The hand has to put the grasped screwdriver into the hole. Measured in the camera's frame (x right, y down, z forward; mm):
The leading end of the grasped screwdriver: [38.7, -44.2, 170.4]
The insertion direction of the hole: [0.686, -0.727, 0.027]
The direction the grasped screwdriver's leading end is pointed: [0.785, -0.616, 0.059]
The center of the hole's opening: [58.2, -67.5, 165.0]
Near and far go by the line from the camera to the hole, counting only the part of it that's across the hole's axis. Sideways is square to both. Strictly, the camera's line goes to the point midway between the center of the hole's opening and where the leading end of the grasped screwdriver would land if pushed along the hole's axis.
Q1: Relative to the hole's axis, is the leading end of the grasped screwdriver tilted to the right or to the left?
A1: Right

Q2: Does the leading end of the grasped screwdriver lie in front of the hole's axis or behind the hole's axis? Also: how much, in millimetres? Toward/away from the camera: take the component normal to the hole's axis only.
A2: Behind, 6 mm

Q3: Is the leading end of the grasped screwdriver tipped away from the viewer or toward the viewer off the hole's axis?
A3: Away
